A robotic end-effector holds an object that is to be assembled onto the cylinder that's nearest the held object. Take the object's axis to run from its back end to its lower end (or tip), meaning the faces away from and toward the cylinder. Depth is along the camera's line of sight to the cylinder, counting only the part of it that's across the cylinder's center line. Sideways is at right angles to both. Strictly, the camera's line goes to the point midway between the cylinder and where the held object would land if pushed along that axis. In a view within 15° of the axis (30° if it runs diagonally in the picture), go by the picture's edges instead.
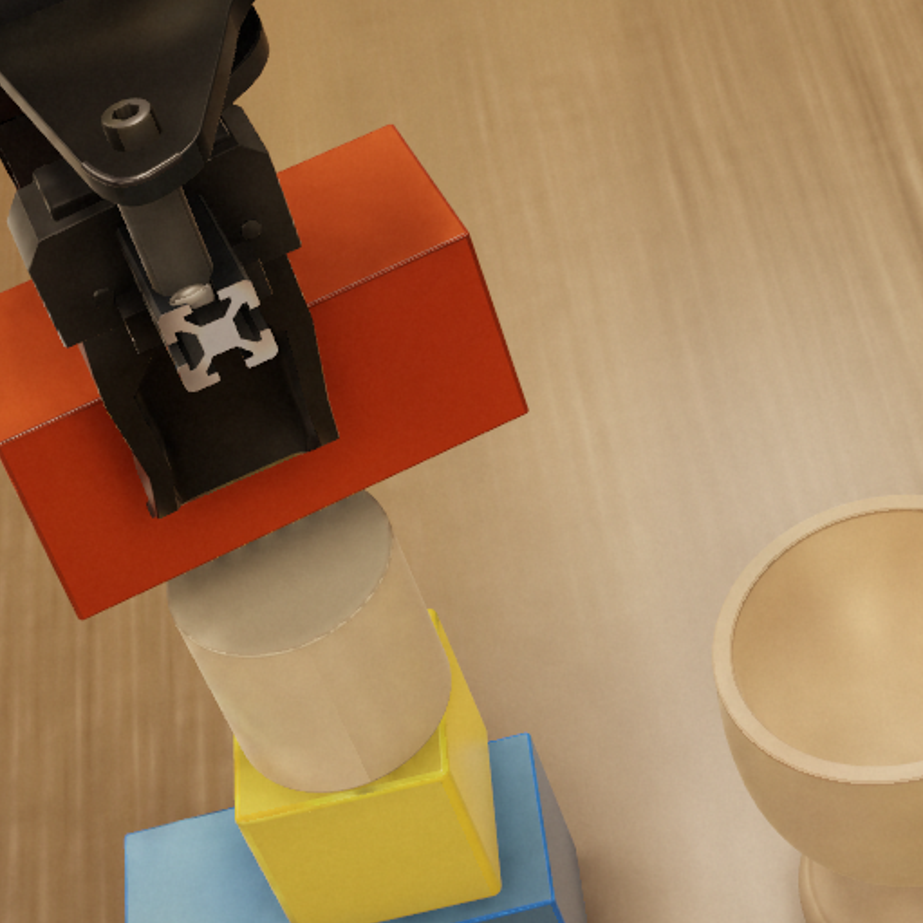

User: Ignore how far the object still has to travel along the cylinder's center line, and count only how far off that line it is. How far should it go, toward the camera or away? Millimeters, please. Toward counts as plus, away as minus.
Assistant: +9.2 mm
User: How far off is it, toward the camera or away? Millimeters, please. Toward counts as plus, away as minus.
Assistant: -9.2 mm
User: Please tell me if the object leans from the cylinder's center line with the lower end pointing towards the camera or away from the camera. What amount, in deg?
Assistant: towards, 5.3°
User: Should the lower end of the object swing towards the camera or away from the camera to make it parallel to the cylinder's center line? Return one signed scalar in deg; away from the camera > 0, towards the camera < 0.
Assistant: 5.3
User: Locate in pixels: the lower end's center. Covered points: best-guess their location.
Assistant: [275, 450]
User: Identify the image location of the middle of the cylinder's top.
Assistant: [278, 561]
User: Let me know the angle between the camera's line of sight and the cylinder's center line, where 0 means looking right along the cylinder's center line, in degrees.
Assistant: 44.1°
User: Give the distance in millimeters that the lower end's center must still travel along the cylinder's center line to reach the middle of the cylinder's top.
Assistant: 9.0 mm
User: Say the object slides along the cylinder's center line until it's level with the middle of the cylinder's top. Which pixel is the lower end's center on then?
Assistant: [296, 496]
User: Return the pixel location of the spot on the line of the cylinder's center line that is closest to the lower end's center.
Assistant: [256, 515]
